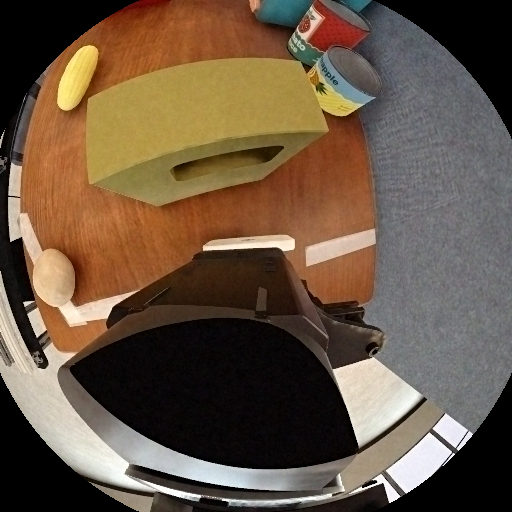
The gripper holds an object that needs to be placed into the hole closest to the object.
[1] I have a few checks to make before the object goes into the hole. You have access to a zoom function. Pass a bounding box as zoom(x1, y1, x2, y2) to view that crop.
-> zoom(130, 80, 360, 310)
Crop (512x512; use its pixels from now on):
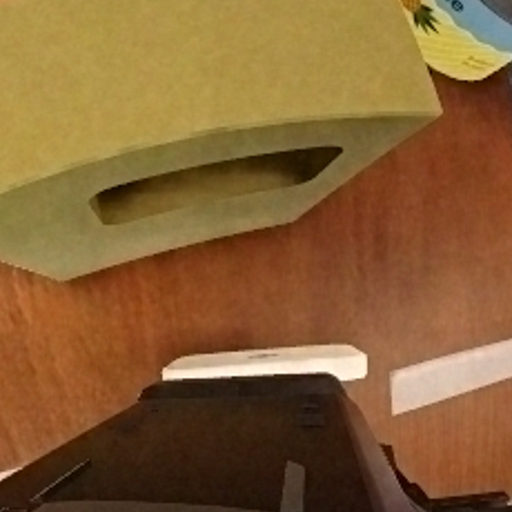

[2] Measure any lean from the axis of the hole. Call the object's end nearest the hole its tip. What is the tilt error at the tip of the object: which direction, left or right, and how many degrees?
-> Right, 10°

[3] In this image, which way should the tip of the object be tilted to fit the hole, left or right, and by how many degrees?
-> Left, 10 degrees

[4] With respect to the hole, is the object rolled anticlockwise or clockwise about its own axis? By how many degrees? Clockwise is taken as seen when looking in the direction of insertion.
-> 12° anticlockwise

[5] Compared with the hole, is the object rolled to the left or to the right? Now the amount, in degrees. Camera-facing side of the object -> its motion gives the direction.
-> 12° left

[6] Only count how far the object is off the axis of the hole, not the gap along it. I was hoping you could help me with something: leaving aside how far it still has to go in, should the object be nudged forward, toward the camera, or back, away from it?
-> forward

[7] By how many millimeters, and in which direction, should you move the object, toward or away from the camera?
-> 20 mm toward the camera

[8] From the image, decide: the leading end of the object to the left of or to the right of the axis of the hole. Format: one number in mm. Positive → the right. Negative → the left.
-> +1

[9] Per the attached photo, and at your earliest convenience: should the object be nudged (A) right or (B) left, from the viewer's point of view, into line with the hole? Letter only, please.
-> B

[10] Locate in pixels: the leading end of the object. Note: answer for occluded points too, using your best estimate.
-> (263, 355)

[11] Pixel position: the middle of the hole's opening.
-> (215, 184)

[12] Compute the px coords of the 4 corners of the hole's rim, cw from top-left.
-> (82, 195), (352, 143), (308, 183), (106, 228)

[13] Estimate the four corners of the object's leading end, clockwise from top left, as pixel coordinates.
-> (156, 372), (178, 356), (348, 343), (371, 355)

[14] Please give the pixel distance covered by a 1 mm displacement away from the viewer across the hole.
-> 1.4

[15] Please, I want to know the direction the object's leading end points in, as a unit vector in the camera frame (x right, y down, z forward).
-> [-0.07, -0.97, -0.22]

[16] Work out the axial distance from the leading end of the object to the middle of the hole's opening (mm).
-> 38

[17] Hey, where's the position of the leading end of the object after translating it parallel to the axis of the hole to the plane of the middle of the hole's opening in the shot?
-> (225, 205)
